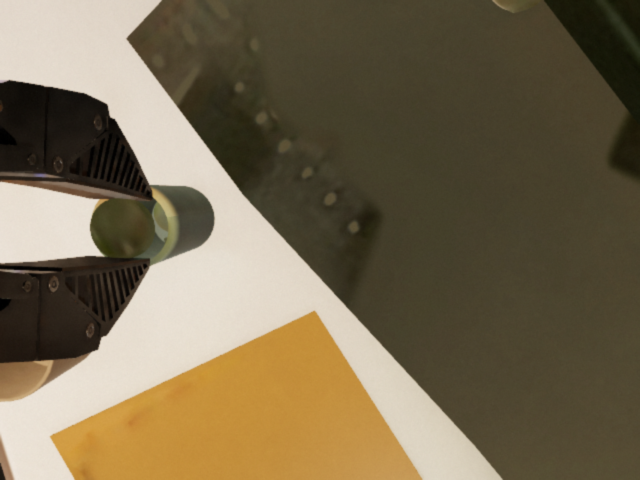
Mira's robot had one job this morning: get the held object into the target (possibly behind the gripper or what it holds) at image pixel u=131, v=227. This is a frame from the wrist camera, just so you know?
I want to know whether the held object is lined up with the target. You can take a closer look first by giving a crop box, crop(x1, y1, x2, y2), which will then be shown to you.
crop(60, 160, 190, 290)
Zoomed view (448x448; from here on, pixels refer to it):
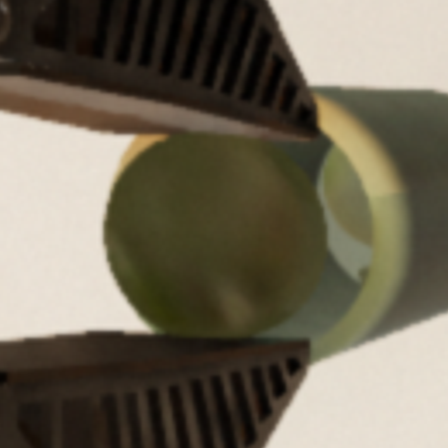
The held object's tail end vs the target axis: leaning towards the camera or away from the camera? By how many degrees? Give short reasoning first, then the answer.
If it were straight, the held object would be seen about 26° from end-on
It's seen about 29° from end-on
Its tail end leans 29 - 26 = 3° away from the camera, so its leading end points towards the camera
=> Away, 3°
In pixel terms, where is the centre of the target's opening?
(247, 231)
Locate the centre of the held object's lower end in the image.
(230, 233)
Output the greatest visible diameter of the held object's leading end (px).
208 px
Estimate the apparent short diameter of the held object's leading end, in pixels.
192 px
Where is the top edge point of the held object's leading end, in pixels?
(209, 131)
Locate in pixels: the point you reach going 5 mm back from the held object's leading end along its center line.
(209, 237)
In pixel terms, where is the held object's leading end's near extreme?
(327, 217)
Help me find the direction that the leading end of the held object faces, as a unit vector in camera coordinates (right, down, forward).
[0.10, -0.11, 0.99]
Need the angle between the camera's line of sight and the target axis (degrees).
25°
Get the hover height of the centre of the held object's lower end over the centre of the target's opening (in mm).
4.4 mm
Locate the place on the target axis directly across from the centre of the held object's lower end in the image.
(232, 233)
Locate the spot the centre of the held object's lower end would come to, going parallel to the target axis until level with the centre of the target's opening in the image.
(246, 231)
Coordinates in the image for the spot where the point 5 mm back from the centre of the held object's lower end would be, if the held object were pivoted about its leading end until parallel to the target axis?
(211, 237)
